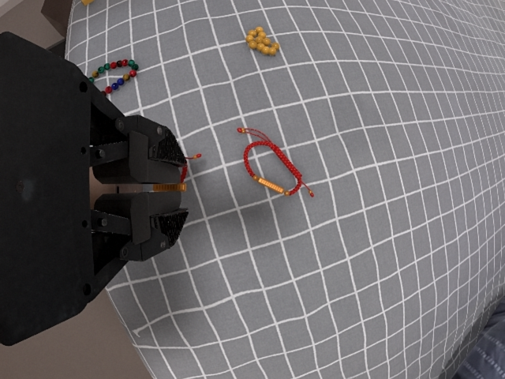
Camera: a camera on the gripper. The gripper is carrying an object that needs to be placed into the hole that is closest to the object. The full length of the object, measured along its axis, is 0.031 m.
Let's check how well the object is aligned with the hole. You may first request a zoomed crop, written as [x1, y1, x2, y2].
[80, 130, 180, 230]
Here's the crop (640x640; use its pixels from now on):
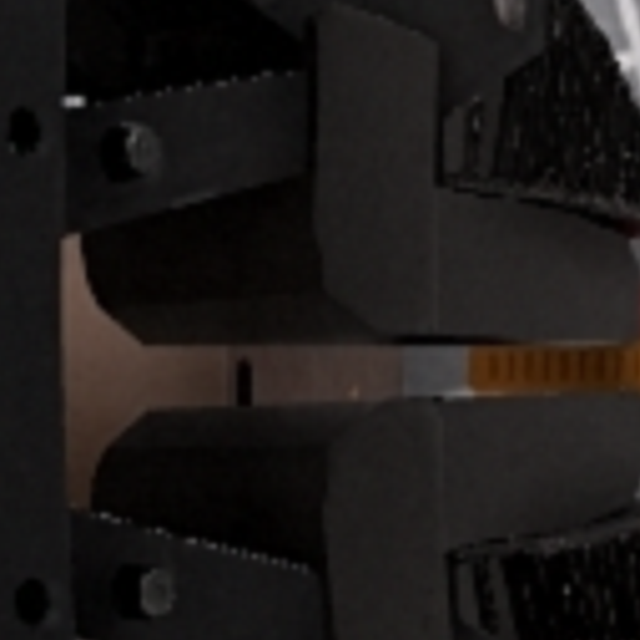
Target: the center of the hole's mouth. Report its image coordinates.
(244, 388)
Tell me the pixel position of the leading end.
(469, 367)
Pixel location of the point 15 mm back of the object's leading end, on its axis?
(569, 367)
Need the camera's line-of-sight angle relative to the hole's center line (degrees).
66
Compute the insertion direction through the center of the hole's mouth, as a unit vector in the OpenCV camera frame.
[-0.99, 0.00, -0.12]
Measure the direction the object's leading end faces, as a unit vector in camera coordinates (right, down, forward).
[-1.00, 0.00, 0.07]
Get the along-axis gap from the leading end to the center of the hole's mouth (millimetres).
34.0
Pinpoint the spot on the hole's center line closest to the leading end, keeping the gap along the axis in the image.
(470, 388)
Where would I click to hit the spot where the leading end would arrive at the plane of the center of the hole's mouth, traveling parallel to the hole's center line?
(244, 368)
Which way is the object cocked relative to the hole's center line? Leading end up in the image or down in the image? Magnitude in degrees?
0 degrees
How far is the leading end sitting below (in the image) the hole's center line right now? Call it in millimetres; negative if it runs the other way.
-2.7
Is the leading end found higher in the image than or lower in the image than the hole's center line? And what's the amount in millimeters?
2.7 mm higher
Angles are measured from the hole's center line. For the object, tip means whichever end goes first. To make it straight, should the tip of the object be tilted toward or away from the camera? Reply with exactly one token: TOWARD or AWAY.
TOWARD
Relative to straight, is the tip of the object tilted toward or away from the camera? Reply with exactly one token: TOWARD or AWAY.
AWAY
